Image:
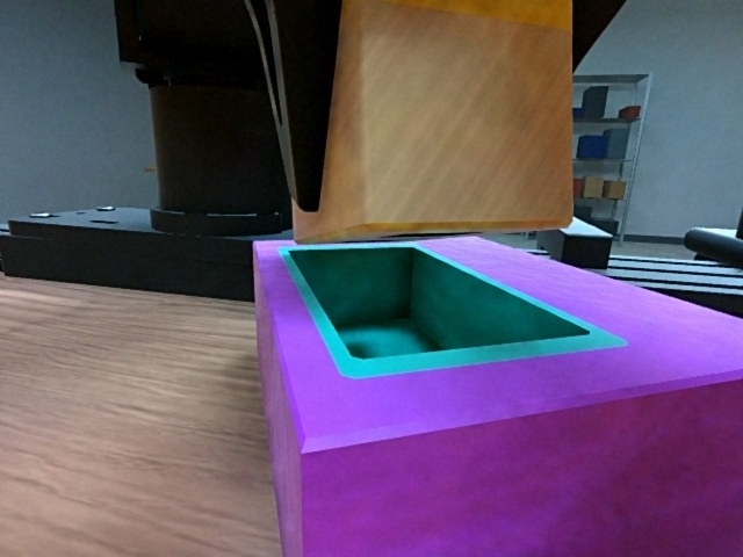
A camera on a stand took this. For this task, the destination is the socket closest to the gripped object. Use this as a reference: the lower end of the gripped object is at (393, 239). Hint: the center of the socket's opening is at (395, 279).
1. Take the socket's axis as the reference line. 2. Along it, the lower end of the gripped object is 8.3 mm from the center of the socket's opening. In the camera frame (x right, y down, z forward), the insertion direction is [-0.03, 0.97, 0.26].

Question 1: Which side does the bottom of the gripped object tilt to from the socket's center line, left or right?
Right
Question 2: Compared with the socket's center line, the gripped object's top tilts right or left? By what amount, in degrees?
Left, 4 degrees
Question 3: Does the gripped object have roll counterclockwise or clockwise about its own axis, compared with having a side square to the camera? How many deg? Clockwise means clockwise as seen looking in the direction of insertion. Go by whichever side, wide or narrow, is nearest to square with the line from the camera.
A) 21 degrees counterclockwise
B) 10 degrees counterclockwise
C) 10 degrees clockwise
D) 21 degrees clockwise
A
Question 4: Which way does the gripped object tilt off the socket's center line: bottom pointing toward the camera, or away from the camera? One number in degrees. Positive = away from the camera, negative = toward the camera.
-11
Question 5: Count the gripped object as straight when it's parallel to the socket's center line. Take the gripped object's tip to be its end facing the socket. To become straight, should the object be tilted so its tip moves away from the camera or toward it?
It should be tilted so its tip moves away from the camera.
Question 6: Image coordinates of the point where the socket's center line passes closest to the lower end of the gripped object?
(397, 239)
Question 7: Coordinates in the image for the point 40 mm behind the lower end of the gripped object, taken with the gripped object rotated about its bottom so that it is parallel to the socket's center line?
(403, 14)
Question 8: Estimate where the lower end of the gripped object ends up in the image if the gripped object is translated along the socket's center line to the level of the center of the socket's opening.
(391, 278)
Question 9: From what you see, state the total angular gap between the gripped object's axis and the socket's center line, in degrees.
12 degrees
